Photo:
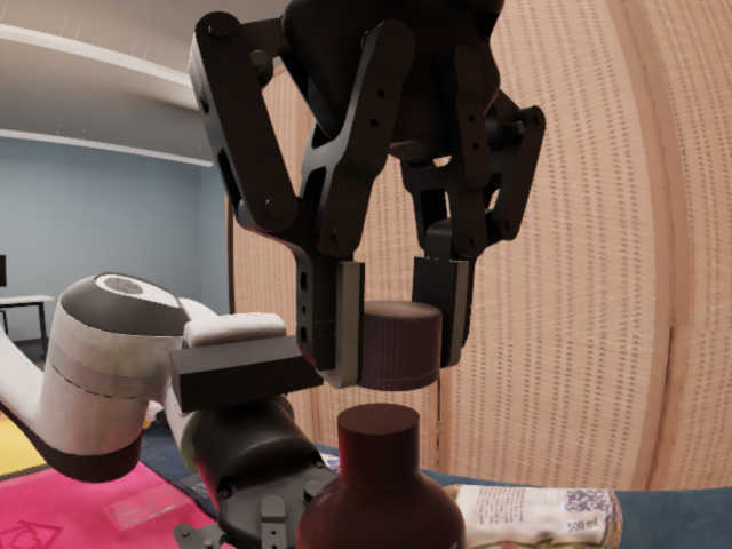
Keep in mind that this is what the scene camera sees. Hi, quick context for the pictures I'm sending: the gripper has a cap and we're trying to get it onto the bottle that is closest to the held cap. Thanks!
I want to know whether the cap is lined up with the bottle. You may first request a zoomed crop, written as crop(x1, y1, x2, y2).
crop(310, 280, 520, 490)
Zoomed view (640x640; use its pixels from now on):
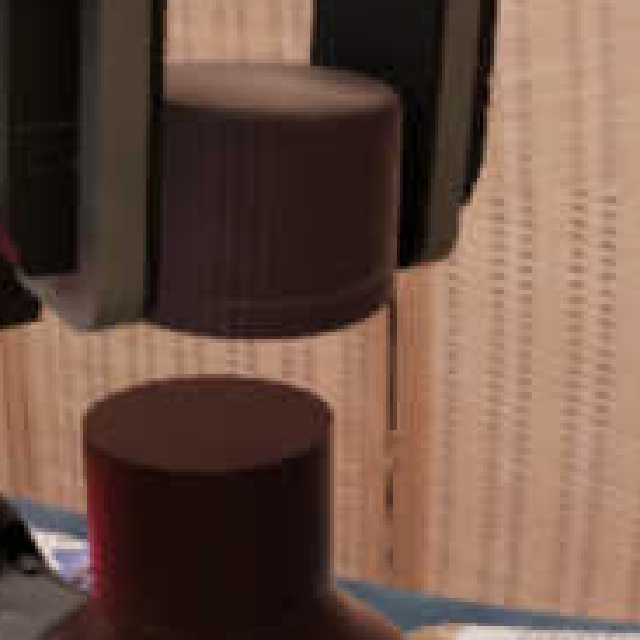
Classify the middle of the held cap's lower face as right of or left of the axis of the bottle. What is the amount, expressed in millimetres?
4.2 mm right
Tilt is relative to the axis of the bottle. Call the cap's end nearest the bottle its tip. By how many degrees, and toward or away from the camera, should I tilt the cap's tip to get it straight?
4 degrees, toward the camera.
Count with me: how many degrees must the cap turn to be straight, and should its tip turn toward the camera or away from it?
4 degrees, toward the camera.
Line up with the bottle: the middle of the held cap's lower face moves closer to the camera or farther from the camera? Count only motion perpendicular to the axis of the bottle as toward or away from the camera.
Closer
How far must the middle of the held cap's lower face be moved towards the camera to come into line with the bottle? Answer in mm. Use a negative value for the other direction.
3.0
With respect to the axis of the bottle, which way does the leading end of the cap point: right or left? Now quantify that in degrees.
3° left
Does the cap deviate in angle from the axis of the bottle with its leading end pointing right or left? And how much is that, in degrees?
3° left
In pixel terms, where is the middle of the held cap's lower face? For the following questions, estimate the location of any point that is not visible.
(243, 287)
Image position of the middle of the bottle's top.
(207, 417)
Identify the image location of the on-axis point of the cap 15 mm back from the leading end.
(249, 155)
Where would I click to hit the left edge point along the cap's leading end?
(93, 282)
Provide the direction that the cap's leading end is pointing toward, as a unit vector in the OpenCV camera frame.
[-0.02, 0.99, 0.10]
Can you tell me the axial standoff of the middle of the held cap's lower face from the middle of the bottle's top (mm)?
14.2
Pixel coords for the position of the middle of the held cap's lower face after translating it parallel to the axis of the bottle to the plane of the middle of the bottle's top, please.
(245, 406)
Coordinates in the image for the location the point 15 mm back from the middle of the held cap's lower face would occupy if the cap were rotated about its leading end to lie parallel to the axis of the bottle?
(241, 153)
